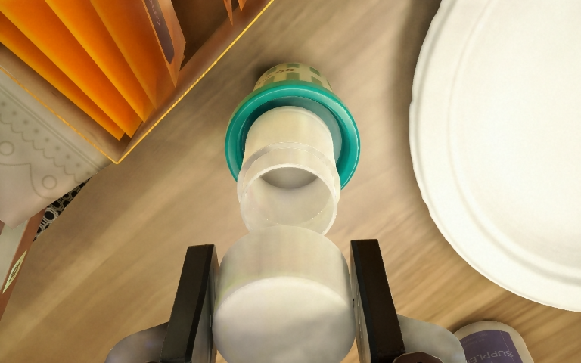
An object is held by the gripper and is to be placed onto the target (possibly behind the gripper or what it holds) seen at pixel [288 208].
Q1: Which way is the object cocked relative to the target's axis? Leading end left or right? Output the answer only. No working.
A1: left

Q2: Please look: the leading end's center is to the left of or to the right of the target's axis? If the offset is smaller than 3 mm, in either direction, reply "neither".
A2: neither

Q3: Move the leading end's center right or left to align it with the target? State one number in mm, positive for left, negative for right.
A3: -0.5

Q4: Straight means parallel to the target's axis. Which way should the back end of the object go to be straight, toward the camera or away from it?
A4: Toward the camera, by 4°.

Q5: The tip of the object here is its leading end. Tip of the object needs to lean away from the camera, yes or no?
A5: Yes
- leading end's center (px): x=283, y=278
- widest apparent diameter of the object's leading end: 130 px
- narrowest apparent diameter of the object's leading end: 101 px
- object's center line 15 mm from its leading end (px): x=283, y=321
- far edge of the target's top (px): x=286, y=249
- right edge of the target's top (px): x=337, y=210
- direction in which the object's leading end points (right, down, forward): [-0.01, -0.51, 0.86]
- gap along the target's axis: 35.7 mm
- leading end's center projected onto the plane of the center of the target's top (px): x=286, y=208
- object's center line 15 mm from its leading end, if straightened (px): x=282, y=317
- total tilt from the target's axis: 4°
